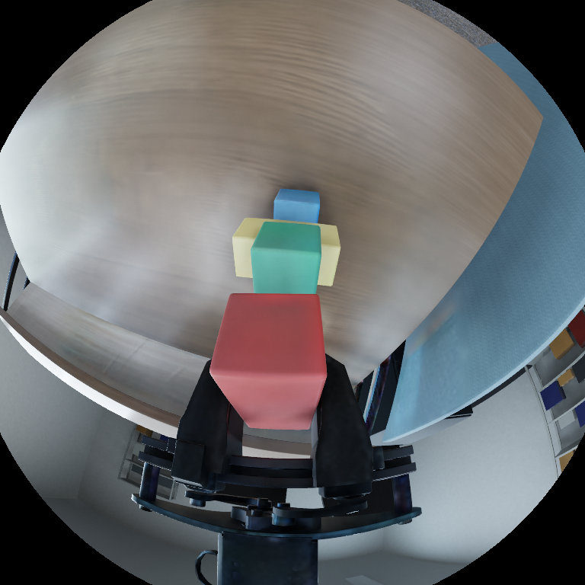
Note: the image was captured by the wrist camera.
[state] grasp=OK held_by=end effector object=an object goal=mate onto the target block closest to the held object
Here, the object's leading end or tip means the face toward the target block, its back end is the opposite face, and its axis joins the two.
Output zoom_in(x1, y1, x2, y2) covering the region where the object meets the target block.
zoom_in(130, 200, 380, 450)
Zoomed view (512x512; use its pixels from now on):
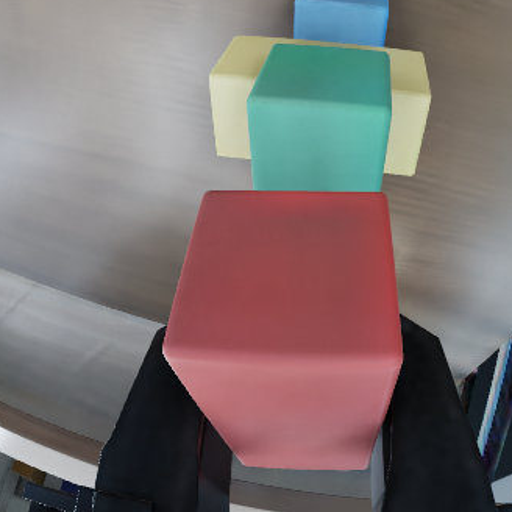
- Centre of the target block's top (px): (314,213)
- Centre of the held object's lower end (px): (302,296)
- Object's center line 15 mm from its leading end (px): (299,362)
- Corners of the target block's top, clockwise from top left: (243,98), (394,110), (364,293), (261,282)
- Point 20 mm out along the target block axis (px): (303,279)
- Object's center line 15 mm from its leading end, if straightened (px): (292,361)
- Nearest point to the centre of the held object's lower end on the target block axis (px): (301,296)
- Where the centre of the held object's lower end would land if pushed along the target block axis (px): (316,213)

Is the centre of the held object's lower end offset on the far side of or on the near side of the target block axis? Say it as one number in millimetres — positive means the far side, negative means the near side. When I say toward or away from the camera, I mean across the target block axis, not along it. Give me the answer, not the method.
-0.1

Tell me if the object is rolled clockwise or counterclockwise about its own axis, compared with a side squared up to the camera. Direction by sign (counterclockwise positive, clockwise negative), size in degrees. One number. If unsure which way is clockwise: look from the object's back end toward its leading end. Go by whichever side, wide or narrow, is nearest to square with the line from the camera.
5

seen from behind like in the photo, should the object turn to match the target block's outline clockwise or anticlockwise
clockwise
